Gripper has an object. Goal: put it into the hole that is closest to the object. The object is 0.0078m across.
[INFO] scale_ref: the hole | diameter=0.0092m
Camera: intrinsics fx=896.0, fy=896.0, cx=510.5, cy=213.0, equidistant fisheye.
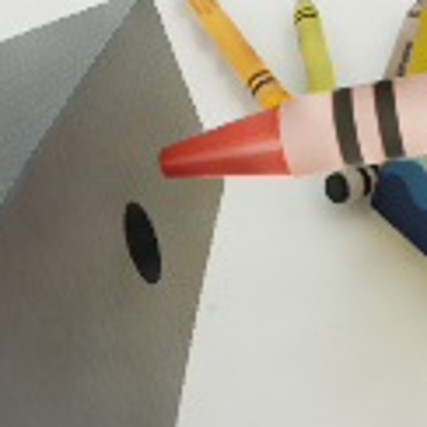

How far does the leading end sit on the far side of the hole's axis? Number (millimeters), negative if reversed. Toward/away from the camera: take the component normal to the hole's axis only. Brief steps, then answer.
Leading end at (162, 163), hole at (143, 242)
Gap along the axis ≈ 6.2 mm
Pushed straight in, it lands at (109, 180)
Its miss has a component of 15.3 px towards the camera
Scale that way ≈ 3.47 px/mm
Offset = 15.3 / 3.47 = 4.4 mm
Answer: -4.4

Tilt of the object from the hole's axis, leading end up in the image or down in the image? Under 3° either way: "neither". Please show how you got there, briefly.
Leading end at (162, 163)
20 mm back along its center line: (355, 126)
If it were straight, that would be at (350, 107)
The difference has a component of 18.8 px down in the image
At about 10.24 px/mm, that's 18.8 / 10.24 = 1.8 mm
Its back end leans asin(1.8 / 20) = 5° that way, so its leading end points up in the image
Answer: Up

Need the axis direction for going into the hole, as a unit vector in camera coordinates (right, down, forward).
[-0.96, 0.26, -0.03]

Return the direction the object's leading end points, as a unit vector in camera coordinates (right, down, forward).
[-0.98, 0.18, -0.06]

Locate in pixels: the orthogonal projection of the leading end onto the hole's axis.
(194, 227)
